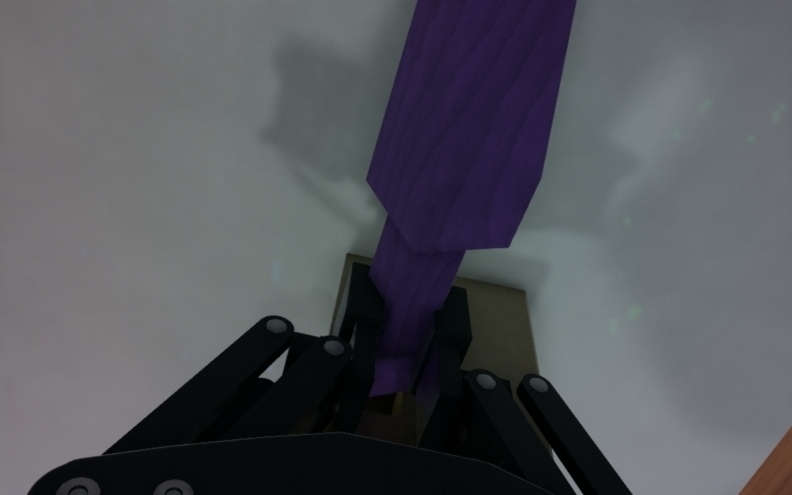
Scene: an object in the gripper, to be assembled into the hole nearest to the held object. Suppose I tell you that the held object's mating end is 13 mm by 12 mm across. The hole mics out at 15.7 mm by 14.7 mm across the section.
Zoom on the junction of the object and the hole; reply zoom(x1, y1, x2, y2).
zoom(260, 220, 520, 480)
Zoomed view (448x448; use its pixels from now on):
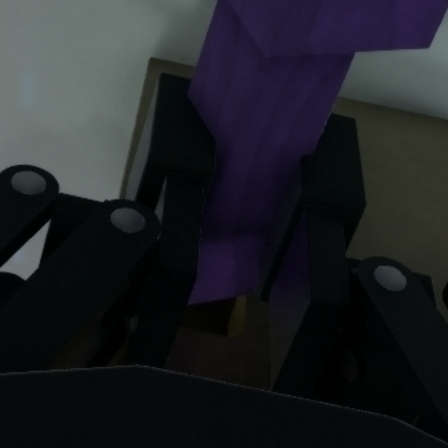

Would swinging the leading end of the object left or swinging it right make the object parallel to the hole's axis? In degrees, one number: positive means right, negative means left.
4

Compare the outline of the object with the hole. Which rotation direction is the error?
Counterclockwise

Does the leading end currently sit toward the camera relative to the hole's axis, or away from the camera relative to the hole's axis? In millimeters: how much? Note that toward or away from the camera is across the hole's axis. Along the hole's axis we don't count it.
0.3 mm away
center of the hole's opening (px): (192, 281)
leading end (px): (196, 266)
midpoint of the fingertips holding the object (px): (239, 136)
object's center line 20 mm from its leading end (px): (238, 153)
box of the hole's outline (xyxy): [128, 228, 250, 339]
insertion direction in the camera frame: [-0.21, 0.80, 0.57]
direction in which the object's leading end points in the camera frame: [-0.27, 0.78, 0.56]
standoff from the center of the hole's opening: 2.7 mm
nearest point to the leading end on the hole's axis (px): (195, 267)
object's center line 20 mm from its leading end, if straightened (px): (228, 151)
